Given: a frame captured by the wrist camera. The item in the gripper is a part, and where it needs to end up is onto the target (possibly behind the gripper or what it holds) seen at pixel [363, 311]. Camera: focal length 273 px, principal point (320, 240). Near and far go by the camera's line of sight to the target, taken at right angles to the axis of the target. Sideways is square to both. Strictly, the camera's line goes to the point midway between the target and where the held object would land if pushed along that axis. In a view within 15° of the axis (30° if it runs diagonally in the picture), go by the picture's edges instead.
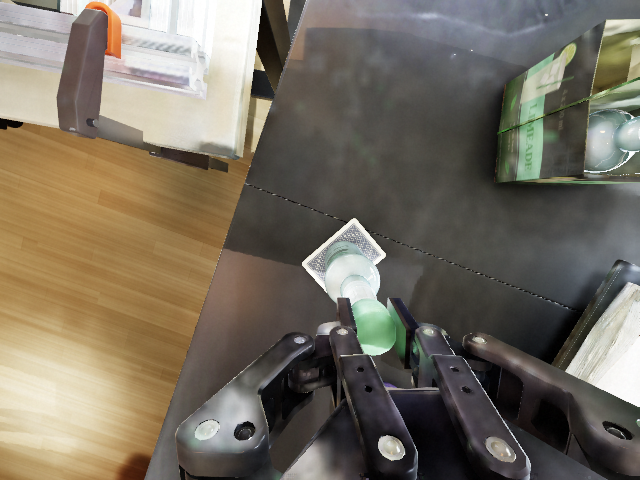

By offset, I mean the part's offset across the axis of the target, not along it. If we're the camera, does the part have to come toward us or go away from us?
away from us
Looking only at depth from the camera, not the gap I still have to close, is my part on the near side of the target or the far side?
It's on the near side.
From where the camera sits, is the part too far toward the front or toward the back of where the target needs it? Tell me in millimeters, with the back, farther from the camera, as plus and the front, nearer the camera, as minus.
-2.0 mm
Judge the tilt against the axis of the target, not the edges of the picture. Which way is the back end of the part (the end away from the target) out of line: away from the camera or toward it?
Toward it
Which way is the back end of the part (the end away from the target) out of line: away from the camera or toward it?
Toward it
